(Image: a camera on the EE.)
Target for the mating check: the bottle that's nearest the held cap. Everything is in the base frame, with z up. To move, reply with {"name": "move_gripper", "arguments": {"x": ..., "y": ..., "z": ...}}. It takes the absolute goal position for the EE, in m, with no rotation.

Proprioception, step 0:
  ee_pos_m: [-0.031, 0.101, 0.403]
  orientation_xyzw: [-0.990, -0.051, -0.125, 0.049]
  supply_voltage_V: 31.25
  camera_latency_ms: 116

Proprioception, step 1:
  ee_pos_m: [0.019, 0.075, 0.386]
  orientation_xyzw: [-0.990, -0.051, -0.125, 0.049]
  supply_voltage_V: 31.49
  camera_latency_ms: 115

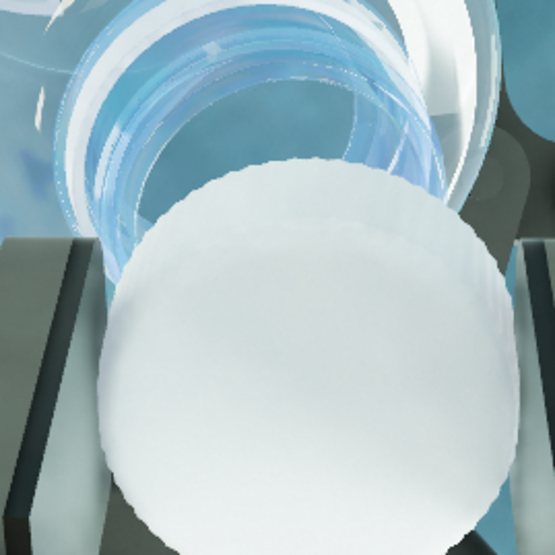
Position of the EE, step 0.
[-0.031, 0.101, 0.403]
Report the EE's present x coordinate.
0.019
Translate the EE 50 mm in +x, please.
{"name": "move_gripper", "arguments": {"x": 0.069, "y": 0.075, "z": 0.386}}
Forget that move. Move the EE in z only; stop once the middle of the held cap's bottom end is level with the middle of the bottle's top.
{"name": "move_gripper", "arguments": {"x": 0.019, "y": 0.075, "z": 0.374}}
